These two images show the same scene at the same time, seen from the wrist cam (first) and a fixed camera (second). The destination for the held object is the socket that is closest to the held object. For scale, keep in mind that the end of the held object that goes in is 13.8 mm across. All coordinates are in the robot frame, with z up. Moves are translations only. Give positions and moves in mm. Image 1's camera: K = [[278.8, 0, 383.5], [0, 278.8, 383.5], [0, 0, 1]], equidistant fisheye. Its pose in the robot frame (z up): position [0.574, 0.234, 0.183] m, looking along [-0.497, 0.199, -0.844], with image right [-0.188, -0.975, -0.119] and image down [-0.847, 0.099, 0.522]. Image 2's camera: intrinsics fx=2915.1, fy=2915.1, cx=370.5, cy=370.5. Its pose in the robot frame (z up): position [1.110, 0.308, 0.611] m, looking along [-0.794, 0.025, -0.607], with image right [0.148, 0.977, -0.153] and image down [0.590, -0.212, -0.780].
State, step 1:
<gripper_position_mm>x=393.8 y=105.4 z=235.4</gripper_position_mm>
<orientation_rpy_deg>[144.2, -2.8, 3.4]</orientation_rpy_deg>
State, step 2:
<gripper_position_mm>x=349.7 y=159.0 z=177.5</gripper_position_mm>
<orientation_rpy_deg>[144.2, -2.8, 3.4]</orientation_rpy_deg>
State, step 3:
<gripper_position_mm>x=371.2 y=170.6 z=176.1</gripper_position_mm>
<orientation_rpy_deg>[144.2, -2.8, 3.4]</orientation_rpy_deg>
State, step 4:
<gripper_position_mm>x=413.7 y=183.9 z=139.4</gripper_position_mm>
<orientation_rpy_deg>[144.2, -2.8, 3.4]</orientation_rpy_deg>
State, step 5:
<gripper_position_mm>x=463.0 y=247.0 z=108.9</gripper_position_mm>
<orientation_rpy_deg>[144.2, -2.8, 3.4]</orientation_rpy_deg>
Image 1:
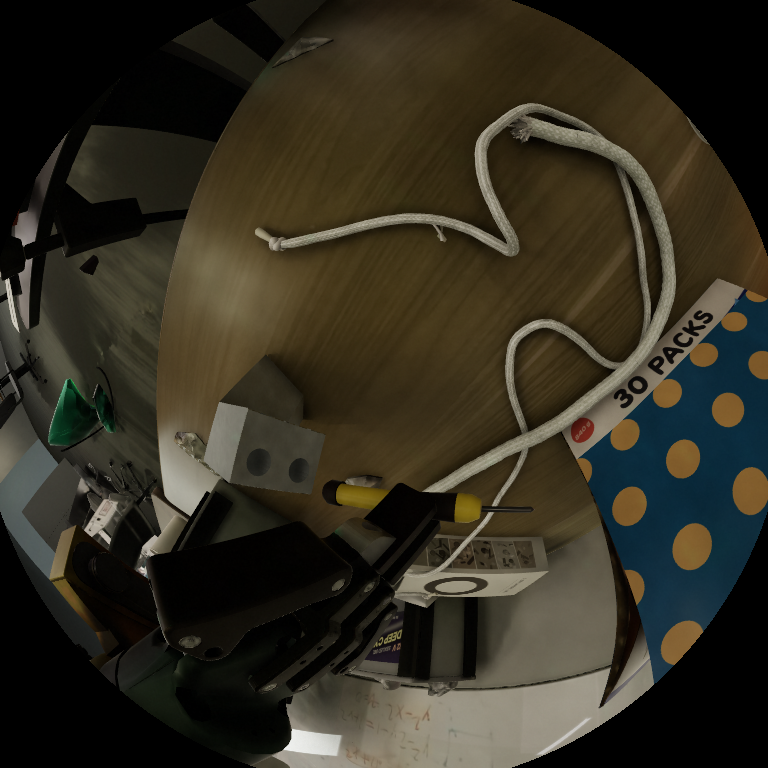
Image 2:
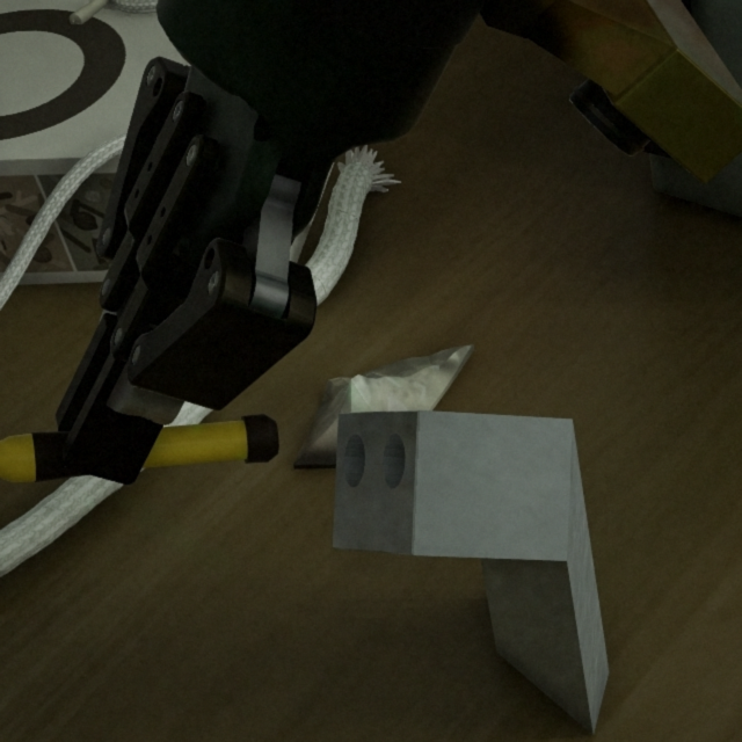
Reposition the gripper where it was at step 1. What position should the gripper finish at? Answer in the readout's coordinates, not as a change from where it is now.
x=393.8 y=105.4 z=235.4
